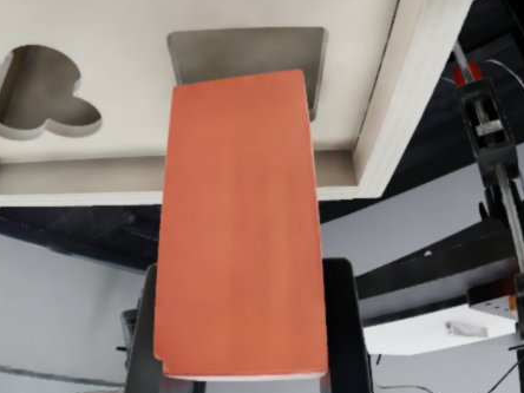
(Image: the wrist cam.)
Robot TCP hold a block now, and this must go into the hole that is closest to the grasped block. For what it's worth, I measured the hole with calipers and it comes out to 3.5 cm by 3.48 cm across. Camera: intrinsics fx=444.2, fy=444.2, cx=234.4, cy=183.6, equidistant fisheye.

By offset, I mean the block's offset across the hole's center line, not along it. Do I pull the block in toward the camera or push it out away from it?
Pull it in toward the camera, 4.1 mm.
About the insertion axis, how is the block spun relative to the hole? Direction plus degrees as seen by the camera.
CCW 9.1°
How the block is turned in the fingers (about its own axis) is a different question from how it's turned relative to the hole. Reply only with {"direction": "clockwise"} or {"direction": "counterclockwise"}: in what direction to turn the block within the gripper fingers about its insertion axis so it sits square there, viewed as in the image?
{"direction": "clockwise"}
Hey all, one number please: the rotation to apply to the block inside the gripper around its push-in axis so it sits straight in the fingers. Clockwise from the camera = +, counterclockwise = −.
6.5°
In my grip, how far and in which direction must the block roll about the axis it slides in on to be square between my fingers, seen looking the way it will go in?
6.5° clockwise
